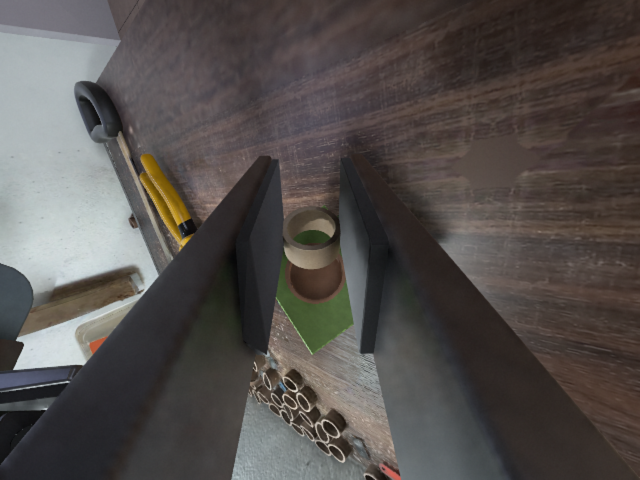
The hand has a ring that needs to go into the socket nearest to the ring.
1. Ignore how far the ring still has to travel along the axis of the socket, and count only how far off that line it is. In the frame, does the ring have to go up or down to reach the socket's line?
It has to go down in the frame.
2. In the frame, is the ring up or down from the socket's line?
It's up from the line in the frame.
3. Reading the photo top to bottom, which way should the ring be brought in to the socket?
Toward the bottom
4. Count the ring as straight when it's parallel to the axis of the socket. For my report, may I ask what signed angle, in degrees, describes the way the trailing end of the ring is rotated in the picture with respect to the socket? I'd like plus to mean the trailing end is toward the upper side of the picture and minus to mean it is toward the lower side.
+25°
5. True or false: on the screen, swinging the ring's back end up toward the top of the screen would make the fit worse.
True
